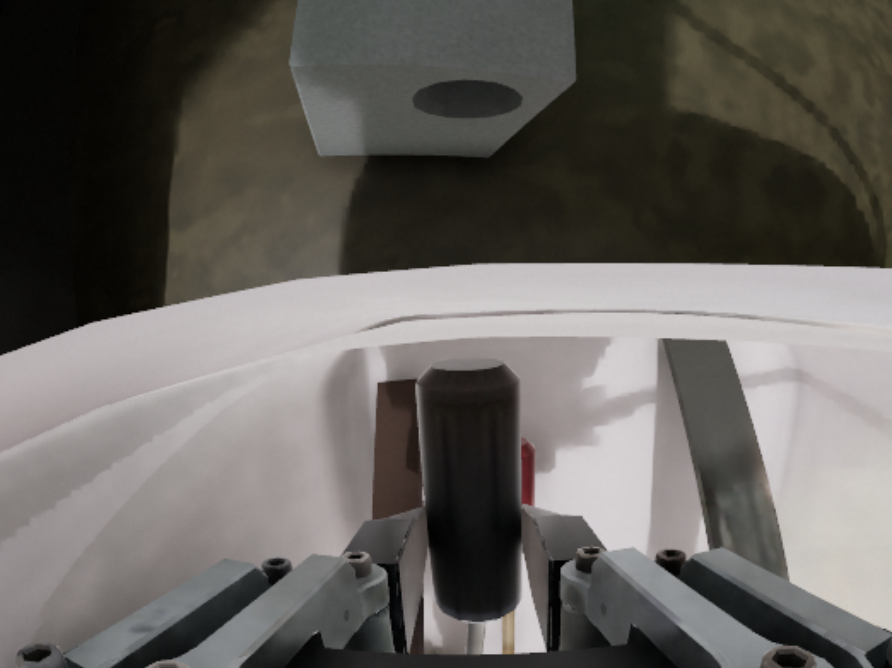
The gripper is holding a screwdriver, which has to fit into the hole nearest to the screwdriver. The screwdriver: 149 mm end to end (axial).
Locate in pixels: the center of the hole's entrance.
(467, 101)

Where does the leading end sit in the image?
(468, 362)

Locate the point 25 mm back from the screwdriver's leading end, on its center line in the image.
(470, 453)

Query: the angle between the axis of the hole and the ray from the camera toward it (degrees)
68

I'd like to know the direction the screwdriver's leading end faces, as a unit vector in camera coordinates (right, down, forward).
[-0.01, -0.98, -0.20]

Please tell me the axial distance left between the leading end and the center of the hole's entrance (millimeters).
68.9

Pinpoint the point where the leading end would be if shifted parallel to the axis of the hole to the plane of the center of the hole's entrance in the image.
(467, 103)

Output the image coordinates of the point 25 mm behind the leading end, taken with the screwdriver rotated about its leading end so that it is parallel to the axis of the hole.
(469, 453)

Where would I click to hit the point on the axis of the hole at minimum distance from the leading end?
(467, 364)

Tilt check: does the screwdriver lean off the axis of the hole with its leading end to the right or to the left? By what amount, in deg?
0 degrees
